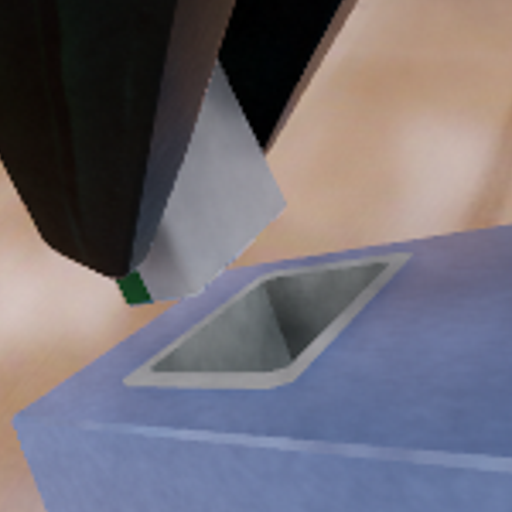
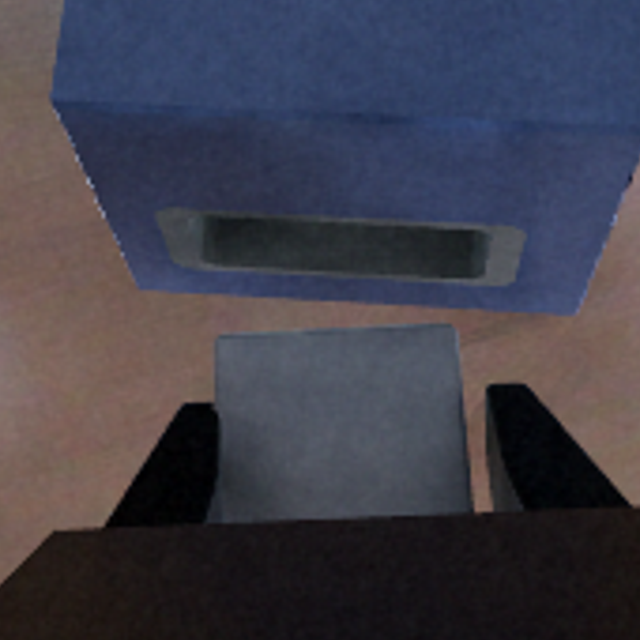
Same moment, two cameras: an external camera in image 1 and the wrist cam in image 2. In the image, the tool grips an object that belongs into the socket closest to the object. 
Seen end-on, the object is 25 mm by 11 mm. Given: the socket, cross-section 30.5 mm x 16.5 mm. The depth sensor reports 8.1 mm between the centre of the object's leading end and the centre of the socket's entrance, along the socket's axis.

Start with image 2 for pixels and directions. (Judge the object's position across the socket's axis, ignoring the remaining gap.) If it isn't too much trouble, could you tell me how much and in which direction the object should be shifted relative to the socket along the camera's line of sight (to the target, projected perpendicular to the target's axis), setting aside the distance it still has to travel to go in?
5 mm toward the camera
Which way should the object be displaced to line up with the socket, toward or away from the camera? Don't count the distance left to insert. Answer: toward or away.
toward
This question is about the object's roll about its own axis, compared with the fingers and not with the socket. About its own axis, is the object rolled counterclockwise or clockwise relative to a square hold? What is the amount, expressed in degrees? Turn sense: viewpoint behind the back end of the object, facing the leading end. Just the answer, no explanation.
Counterclockwise, 1.8 degrees
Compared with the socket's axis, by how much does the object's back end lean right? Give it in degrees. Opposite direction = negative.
+6.6
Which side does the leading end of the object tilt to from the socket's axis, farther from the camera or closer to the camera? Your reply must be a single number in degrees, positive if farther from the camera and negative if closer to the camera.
-1.5
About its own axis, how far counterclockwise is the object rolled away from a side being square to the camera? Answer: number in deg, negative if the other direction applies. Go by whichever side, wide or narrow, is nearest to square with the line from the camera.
+0.5
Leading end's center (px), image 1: (211, 257)
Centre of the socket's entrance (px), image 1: (272, 315)
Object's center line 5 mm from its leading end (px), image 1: (194, 221)
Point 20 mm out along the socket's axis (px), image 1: (213, 156)
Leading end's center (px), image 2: (334, 338)
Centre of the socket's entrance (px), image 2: (339, 248)
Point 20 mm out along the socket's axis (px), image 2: (328, 442)
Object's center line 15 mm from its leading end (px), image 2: (343, 485)
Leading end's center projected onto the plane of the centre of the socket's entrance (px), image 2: (339, 263)
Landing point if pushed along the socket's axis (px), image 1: (234, 317)
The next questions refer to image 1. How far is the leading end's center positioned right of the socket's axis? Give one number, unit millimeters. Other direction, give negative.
-4
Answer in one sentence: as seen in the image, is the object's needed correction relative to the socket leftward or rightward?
Its needed correction is rightward.
